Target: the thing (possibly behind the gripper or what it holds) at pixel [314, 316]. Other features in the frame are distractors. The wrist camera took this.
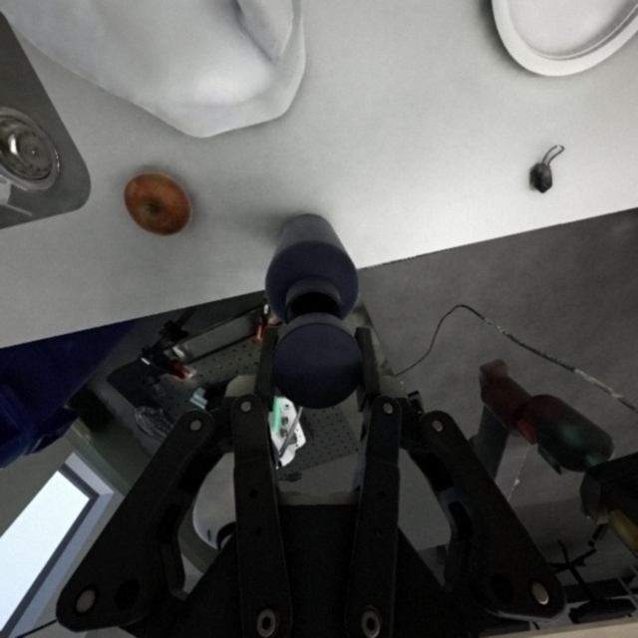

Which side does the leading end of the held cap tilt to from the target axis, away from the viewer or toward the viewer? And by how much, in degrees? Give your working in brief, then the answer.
If it were straight, the held cap would be seen about 35° from end-on
It's seen about 19° from end-on
Its back end leans 35 - 19 = 16° toward the viewer, so its leading end points away from the viewer
=> Away, 16°
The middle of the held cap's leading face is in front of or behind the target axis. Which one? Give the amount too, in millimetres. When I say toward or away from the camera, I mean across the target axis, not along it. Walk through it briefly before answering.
Leading end at (316, 349), target at (314, 316)
Gap along the axis ≈ 23.8 mm
Pushed straight on, it lands at (315, 328)
Its miss has a component of 12.0 px away from the viewer
Scale that way ≈ 1.4 px/mm
Offset = 12.0 / 1.4 = 8.6 mm
=> Behind, 8.6 mm
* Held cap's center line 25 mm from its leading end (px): (317, 366)
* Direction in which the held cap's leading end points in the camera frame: [-0.03, -0.21, 0.98]
